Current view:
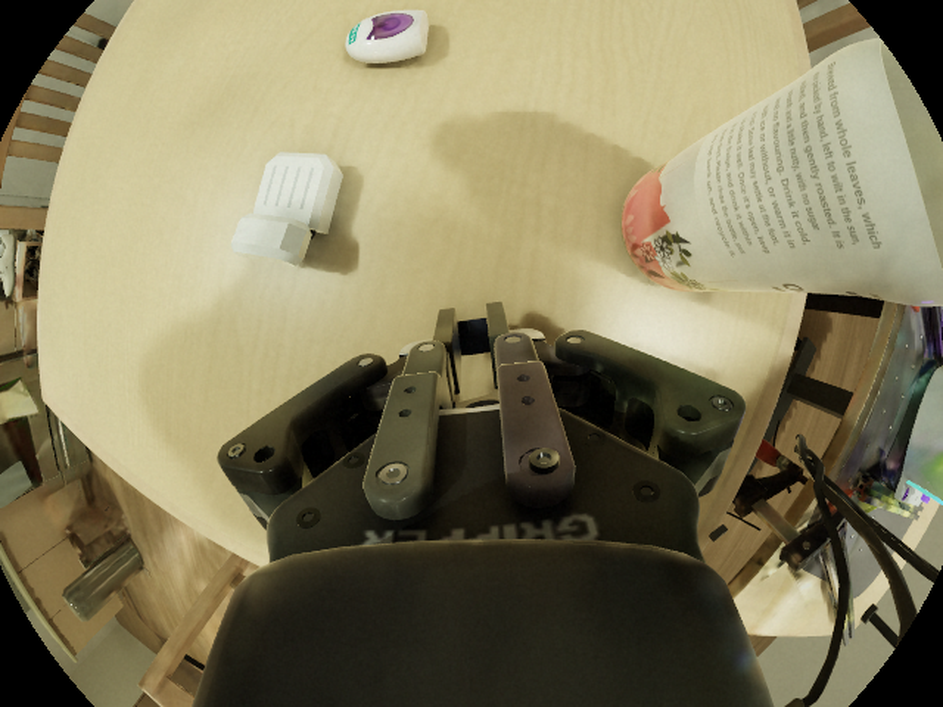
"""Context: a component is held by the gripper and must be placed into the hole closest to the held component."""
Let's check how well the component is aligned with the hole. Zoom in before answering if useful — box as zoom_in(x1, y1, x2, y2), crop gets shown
zoom_in(410, 310, 560, 460)
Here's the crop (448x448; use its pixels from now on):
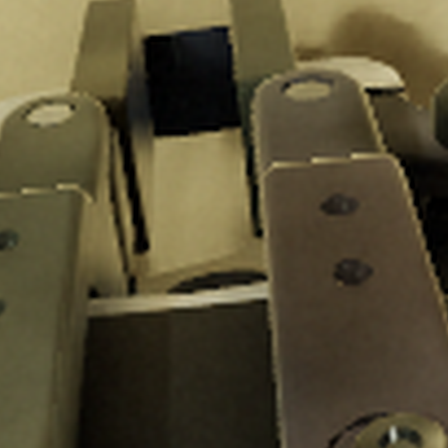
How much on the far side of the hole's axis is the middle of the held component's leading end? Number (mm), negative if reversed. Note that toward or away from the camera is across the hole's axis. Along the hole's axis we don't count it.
+7.2
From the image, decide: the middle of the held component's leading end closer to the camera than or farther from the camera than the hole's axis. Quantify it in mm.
7.2 mm farther
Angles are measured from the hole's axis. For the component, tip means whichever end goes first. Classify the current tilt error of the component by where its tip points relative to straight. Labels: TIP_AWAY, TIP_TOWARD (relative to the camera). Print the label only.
TIP_TOWARD
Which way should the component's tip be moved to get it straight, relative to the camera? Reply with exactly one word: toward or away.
away
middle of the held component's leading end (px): (202,130)
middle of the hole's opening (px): (222,288)
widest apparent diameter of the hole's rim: 115 px
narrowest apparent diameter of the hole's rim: 36 px
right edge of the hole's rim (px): (279,280)
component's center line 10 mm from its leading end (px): (193,63)
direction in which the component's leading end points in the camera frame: [0.14, 0.99, 0.05]
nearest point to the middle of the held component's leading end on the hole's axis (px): (201,139)
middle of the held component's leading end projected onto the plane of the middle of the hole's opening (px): (222,273)
